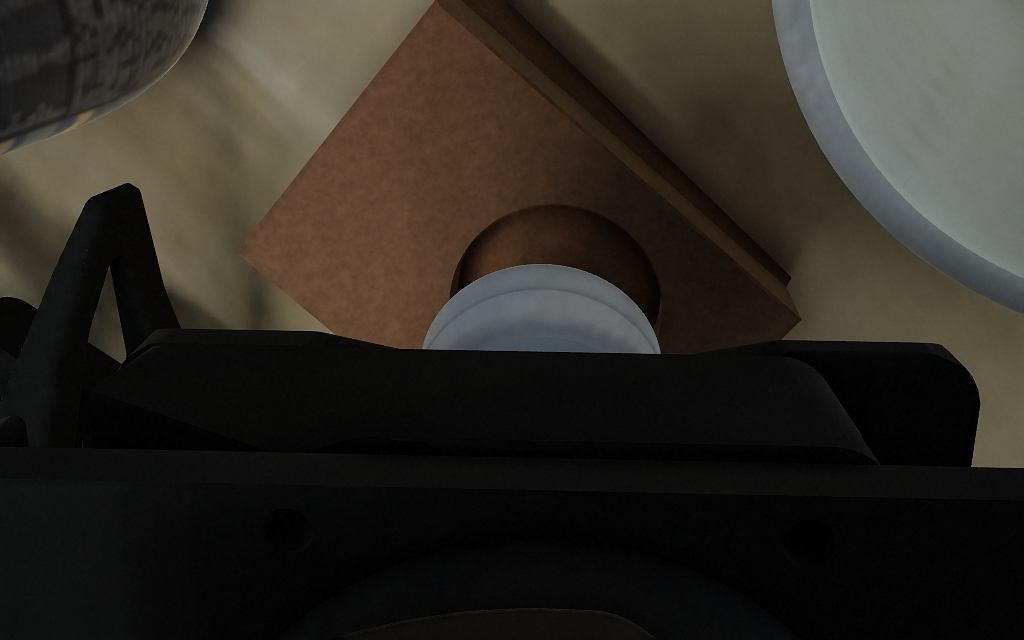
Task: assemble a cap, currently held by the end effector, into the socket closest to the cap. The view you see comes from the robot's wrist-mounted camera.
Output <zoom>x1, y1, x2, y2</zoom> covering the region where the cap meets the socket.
<zoom>290, 110, 810, 630</zoom>
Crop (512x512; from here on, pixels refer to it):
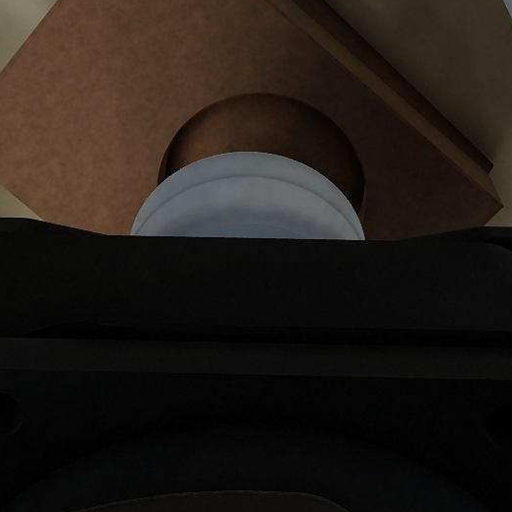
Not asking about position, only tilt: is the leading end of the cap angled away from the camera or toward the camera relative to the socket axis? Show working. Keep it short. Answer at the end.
If it were straight, the cap would be seen about 20° from end-on
It's seen about 29° from end-on
Its back end leans 29 - 20 = 9° away from the camera, so its leading end points toward the camera
So: toward
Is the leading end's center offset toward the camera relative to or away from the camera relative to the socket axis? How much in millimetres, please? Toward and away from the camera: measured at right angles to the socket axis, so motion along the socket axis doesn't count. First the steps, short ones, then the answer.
Leading end at (246, 258), socket at (260, 196)
Gap along the axis ≈ 38.2 mm
Pushed straight in, it lands at (262, 197)
Its miss has a component of 0.8 px away from the camera
Scale that way ≈ 4.67 px/mm
Offset = 0.8 / 4.67 = 0.2 mm
So: 0.2 mm away
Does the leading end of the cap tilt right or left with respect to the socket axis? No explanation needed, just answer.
left
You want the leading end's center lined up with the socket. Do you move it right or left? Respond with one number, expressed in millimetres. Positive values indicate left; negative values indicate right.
0.4
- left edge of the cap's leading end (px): (129, 236)
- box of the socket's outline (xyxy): [157, 93, 365, 293]
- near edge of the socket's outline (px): (285, 95)
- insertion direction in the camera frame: [0.11, -0.29, 0.95]
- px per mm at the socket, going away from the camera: 4.7
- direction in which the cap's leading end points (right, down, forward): [0.02, -0.45, 0.89]
